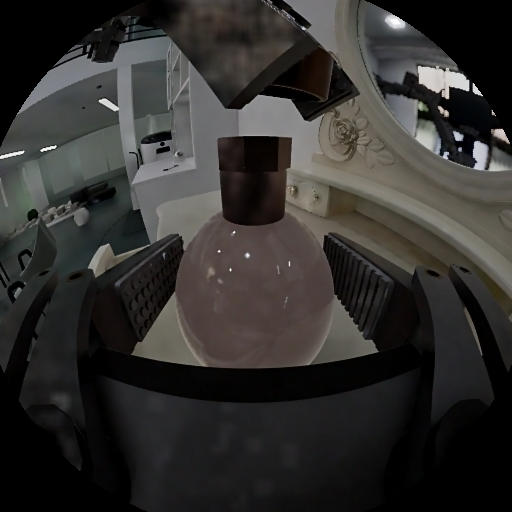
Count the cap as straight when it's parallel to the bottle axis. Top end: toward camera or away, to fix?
away
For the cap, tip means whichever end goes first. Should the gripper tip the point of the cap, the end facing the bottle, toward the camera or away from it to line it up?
Toward the camera
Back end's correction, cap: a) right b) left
b
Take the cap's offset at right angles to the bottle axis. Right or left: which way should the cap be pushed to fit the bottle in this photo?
It should be pushed to the left.
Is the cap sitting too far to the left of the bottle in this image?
No
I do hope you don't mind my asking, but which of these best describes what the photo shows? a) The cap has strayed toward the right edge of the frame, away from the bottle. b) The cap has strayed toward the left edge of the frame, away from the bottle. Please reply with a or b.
a
